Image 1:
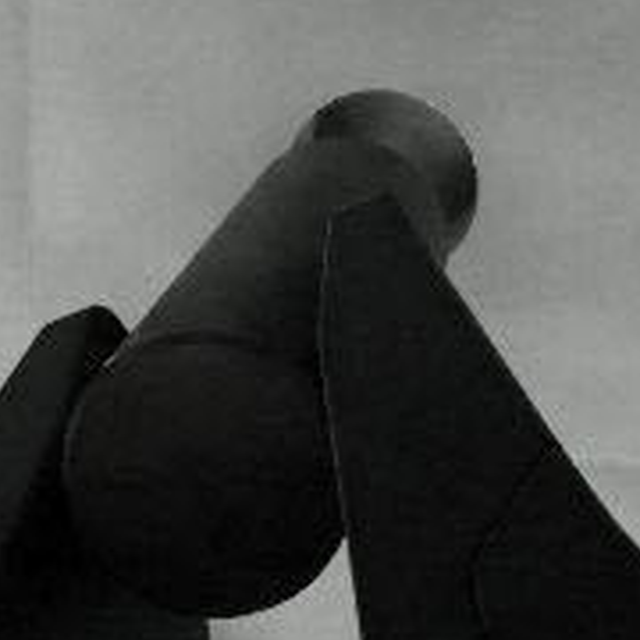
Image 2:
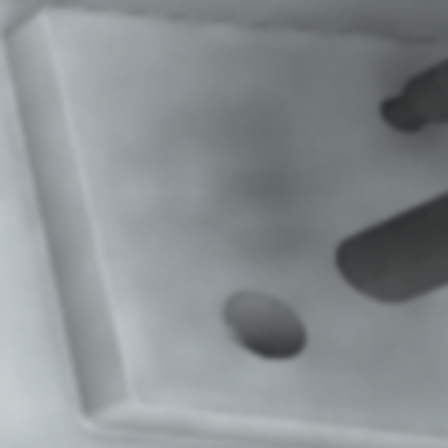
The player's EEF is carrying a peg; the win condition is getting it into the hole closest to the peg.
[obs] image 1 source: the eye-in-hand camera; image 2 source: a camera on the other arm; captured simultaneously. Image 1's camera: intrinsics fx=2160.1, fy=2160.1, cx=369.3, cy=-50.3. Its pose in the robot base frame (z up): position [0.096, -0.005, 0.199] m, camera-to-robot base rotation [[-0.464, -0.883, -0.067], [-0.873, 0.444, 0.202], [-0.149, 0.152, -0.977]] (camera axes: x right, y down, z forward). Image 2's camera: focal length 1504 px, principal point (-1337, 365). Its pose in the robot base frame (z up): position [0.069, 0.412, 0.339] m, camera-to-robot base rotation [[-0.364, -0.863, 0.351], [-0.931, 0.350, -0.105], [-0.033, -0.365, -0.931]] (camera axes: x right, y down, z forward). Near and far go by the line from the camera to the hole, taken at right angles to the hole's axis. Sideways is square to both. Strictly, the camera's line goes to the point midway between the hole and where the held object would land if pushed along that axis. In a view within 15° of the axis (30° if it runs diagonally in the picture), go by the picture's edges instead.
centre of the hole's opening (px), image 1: (381, 185)
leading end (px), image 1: (344, 239)
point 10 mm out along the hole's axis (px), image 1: (363, 216)
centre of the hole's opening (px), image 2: (265, 324)
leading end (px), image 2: (375, 269)
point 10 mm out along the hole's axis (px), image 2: (309, 305)
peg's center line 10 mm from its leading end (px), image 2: (426, 247)
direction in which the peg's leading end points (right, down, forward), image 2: [0.02, 0.39, 0.92]
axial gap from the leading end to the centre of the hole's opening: 23.9 mm
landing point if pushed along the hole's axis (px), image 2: (265, 315)
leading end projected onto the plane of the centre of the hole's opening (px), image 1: (388, 160)
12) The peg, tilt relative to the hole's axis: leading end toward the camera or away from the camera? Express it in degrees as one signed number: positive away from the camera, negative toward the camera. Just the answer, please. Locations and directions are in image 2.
-1
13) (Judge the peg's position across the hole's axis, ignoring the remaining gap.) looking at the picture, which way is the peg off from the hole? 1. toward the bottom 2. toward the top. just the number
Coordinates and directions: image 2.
2
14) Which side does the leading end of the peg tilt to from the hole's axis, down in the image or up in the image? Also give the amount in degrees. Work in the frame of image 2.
down, 1 degree
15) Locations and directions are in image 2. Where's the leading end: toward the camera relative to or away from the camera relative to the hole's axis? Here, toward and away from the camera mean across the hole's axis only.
away
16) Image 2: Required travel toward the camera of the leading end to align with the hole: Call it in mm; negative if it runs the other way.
1.6
